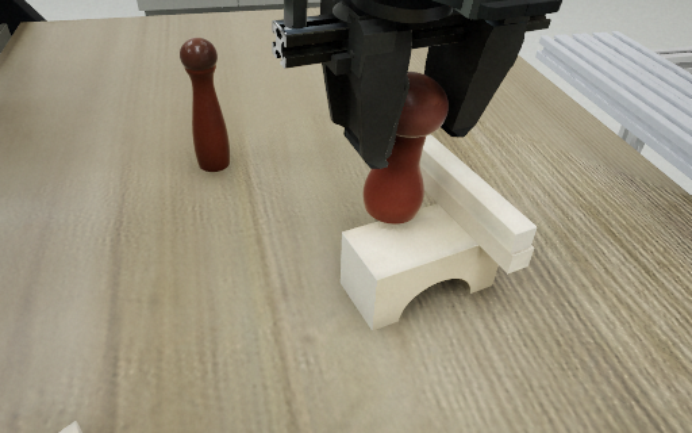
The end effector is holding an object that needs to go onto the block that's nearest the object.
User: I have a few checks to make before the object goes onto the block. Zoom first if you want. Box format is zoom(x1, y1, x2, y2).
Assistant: zoom(180, 0, 510, 330)
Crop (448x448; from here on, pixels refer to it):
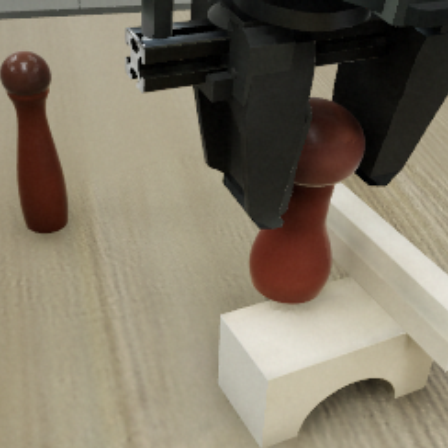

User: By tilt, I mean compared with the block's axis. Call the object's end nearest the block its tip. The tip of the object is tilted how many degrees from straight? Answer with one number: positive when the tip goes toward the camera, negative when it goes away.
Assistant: -3°

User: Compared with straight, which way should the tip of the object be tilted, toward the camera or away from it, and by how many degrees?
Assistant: Toward the camera, 3°

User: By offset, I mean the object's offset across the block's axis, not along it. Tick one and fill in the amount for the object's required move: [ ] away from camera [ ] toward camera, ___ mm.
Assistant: Toward camera, 14 mm

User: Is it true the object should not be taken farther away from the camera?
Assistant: Yes

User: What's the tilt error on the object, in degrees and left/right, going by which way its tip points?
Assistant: 3° left

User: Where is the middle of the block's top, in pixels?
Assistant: (310, 323)

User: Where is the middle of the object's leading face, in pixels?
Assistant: (287, 279)

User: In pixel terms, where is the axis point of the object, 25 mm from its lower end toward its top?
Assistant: (298, 213)

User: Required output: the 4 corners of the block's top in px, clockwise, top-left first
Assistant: (219, 314), (346, 276), (403, 333), (267, 380)

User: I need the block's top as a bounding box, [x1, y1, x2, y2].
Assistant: [219, 276, 403, 380]

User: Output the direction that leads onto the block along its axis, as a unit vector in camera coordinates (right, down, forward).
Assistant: [-0.03, 0.78, 0.63]

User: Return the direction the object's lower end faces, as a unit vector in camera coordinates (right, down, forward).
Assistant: [-0.07, 0.74, 0.67]

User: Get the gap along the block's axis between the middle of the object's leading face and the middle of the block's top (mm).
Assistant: 5 mm

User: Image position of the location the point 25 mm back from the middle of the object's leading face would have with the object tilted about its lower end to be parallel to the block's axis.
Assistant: (294, 210)
